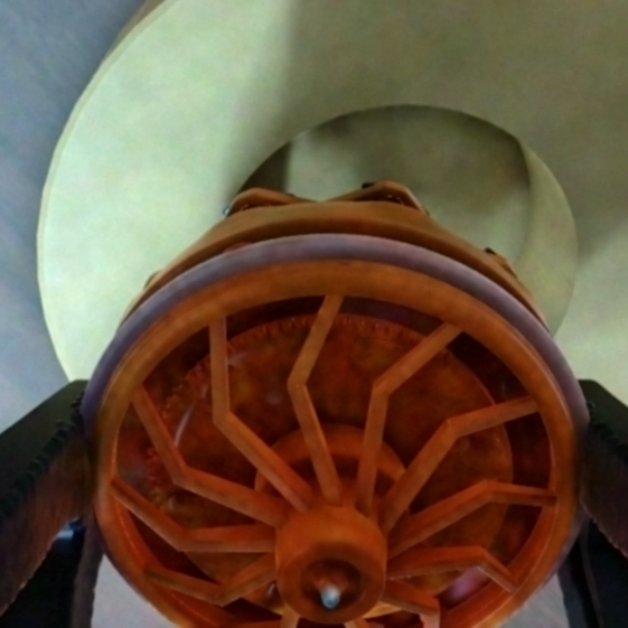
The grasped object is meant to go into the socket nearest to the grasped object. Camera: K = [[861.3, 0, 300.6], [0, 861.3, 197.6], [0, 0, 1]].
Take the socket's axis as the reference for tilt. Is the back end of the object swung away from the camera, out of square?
No
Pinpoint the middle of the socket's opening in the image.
(395, 281)
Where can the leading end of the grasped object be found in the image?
(332, 364)
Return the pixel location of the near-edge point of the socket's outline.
(357, 110)
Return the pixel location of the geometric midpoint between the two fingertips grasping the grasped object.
(330, 422)
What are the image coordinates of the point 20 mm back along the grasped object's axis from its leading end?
(331, 467)
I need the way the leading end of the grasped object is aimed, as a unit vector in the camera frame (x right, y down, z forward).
[0.04, -0.34, 0.94]
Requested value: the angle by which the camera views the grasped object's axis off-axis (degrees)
31.0
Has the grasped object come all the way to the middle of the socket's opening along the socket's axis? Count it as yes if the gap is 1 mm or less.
no
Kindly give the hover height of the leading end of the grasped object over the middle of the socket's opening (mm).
20
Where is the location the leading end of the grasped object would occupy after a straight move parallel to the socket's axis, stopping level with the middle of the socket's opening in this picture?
(319, 284)
